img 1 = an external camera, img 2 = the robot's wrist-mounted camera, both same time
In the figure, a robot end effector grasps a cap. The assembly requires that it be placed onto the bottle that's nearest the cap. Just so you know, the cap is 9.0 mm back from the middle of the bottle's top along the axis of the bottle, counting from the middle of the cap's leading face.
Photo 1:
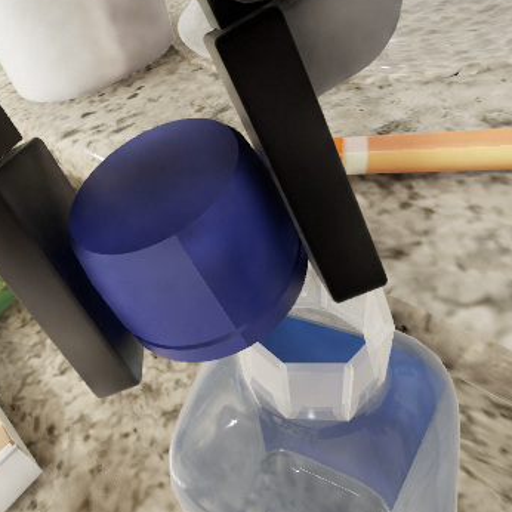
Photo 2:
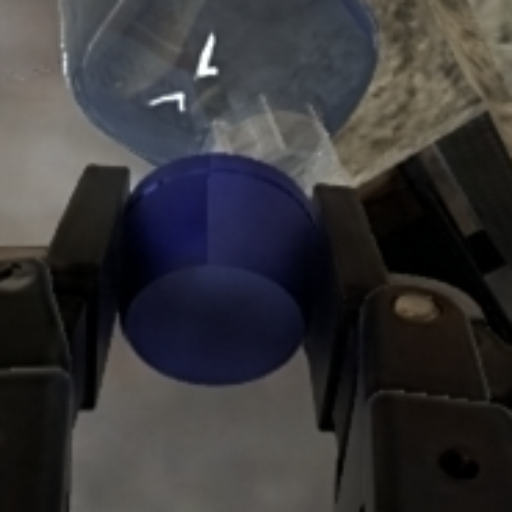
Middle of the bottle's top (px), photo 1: [306, 302]
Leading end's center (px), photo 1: [209, 272]
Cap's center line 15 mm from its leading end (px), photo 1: [169, 211]
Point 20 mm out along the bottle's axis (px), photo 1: [302, 216]
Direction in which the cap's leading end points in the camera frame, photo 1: [0.46, 0.66, 0.60]
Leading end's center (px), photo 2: [219, 228]
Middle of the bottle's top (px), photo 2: [286, 205]
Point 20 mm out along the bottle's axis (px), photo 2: [317, 287]
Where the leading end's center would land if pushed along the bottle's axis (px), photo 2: [209, 192]
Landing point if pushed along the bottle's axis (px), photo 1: [218, 304]

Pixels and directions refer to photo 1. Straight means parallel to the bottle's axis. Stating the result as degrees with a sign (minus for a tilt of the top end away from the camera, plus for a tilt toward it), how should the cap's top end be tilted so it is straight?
-2°

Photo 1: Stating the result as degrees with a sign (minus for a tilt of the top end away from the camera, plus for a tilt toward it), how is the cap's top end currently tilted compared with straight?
+2°

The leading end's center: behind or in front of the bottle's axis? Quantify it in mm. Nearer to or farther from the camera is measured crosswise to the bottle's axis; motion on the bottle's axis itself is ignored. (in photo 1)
2 mm behind

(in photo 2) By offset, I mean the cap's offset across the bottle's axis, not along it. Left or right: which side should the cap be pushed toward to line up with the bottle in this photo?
right

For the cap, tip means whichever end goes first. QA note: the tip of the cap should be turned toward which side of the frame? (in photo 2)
Left

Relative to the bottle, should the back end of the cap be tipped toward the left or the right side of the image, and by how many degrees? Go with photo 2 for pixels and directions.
Toward the right side, 11 degrees
